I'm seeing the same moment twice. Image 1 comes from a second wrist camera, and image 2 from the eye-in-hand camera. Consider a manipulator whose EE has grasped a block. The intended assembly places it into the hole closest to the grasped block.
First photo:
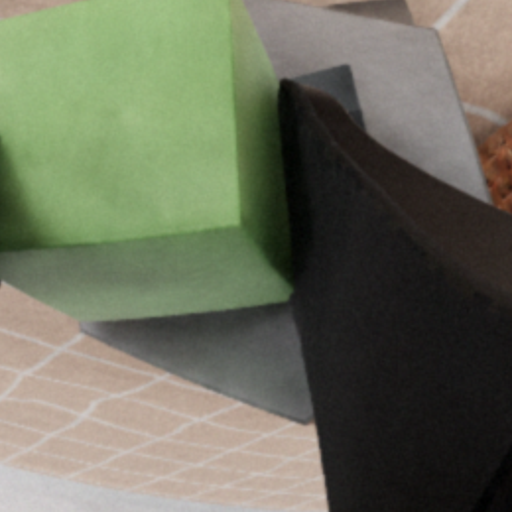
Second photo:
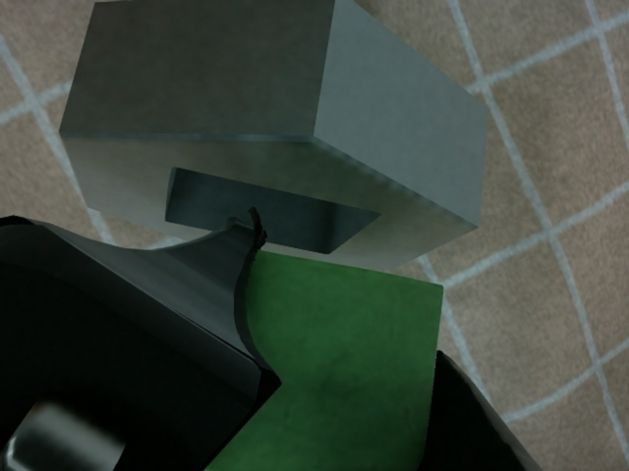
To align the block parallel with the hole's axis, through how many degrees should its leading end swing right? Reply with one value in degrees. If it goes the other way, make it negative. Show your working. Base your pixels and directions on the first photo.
Leading end at [186, 210]
30 mm back along its center line: [105, 123]
If it were straight, that would be at [109, 140]
The difference has a component of 5.6 px left
At about 7.7 px/mm, that's 5.6 / 7.7 = 0.7 mm
Its rear end leans asin(0.7 / 30) = 1° that way, so its leading end points right
Answer: -1
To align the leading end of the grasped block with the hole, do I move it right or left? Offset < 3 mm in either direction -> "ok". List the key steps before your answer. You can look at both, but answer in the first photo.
Leading end at [186, 210], hole at [265, 183]
Gap along the axis ≈ 9.2 mm
Pushed straight in, it lands at [203, 225]
Its miss has a component of 62.2 px left
Scale that way ≈ 5.9 px/mm
Offset = 62.2 / 5.9 = 10.5 mm
Answer: right
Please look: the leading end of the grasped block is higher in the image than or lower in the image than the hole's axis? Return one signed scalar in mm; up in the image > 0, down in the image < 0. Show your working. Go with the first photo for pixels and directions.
Leading end at [186, 210], hole at [265, 183]
Gap along the axis ≈ 9.2 mm
Pushed straight in, it lands at [203, 225]
Its miss has a component of 36.2 px down in the image
Scale that way ≈ 5.69 px/mm
Offset = 36.2 / 5.69 = 6.4 mm
Answer: -6.4
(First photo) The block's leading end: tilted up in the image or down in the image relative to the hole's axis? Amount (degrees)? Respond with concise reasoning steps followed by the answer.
Leading end at [186, 210]
30 mm back along its center line: [105, 123]
If it were straight, that would be at [109, 140]
The difference has a component of 17.8 px up in the image
At about 7.68 px/mm, that's 17.8 / 7.68 = 2.3 mm
Its rear end leans asin(2.3 / 30) = 4° that way, so its leading end points down in the image
Answer: 4° down
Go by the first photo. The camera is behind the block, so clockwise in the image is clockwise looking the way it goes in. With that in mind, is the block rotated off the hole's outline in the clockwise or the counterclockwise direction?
It's rotated off in the clockwise direction.
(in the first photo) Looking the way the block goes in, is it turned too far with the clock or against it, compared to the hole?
With it
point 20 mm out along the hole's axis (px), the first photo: [235, 140]
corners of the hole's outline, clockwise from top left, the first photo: [152, 112], [349, 63], [397, 260], [170, 306]
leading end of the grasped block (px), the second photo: [317, 270]
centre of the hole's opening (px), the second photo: [262, 217]
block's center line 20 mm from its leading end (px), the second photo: [300, 380]
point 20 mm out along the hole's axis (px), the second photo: [243, 320]
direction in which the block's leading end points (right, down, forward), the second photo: [0.15, -0.97, 0.19]
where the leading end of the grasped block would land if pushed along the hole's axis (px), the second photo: [324, 223]
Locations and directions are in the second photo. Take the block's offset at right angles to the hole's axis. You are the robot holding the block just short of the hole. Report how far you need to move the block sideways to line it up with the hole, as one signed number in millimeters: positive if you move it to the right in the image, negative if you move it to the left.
-11.9 mm
